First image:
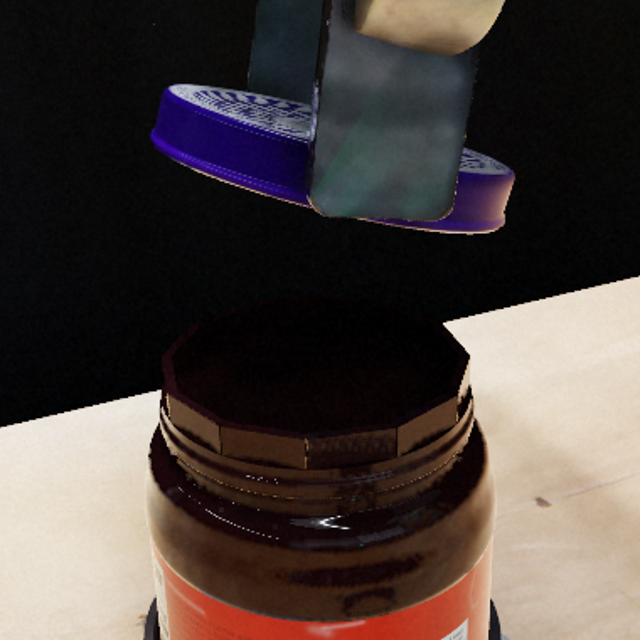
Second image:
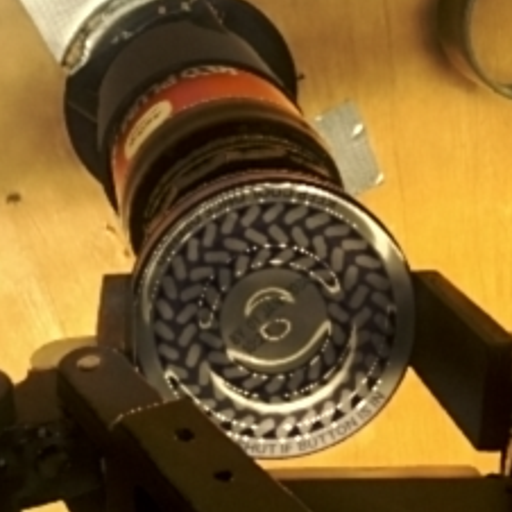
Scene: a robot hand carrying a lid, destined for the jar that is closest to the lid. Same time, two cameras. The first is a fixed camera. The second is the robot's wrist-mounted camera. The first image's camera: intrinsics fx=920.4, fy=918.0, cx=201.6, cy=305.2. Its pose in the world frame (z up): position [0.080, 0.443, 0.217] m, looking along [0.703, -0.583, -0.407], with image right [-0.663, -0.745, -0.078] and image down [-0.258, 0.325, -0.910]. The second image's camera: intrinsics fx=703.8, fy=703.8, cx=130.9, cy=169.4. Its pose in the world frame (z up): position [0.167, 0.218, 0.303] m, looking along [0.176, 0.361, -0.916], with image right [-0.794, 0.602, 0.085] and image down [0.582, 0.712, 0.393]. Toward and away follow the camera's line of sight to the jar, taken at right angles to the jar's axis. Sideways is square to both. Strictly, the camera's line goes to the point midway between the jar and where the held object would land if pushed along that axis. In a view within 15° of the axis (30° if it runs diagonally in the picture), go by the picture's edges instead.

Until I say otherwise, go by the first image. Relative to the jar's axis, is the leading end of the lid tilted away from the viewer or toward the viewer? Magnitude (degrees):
toward, 7.3 degrees
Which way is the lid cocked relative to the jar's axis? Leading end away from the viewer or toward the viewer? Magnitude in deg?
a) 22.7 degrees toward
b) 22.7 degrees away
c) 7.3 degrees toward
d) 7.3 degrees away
c
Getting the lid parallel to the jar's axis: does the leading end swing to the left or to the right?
right
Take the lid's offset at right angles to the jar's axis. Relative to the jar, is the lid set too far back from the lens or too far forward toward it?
Too far back from the lens, 6.5 mm.
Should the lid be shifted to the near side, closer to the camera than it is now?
Yes
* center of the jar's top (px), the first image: (311, 356)
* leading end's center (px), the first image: (324, 177)
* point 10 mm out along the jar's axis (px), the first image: (310, 309)
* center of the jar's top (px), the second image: (253, 252)
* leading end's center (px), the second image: (266, 309)
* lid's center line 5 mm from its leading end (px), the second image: (270, 316)
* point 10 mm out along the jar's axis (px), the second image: (263, 271)
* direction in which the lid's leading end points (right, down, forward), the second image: [-0.01, -0.10, 0.99]
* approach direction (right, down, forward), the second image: [-0.08, -0.39, 0.92]
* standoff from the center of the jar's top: 3.39 cm
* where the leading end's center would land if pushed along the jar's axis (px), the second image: (234, 239)
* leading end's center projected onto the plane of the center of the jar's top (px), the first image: (328, 340)
